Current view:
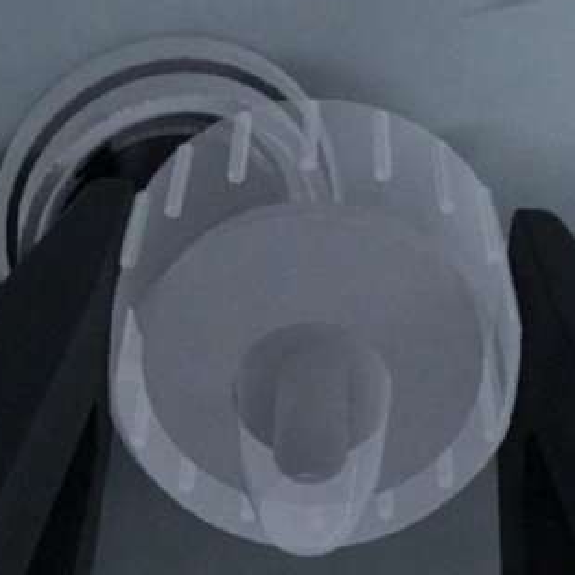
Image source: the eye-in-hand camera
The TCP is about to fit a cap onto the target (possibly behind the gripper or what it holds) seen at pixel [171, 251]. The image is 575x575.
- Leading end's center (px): [315, 271]
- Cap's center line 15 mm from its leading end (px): [311, 412]
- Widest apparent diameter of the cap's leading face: 391 px
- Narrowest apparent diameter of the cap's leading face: 346 px
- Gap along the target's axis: 5.5 mm
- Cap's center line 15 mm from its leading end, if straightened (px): [362, 381]
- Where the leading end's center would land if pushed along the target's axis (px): [301, 238]

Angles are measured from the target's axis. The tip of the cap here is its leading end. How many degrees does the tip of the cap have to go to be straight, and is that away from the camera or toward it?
4°, away from the camera

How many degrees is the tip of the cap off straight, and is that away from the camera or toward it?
4°, toward the camera

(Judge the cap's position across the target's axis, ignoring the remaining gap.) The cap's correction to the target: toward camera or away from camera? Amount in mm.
Toward camera, 3.2 mm.

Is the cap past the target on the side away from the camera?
Yes

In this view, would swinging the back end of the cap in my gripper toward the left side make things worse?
Yes

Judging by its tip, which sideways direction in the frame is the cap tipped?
Right
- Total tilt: 16 deg
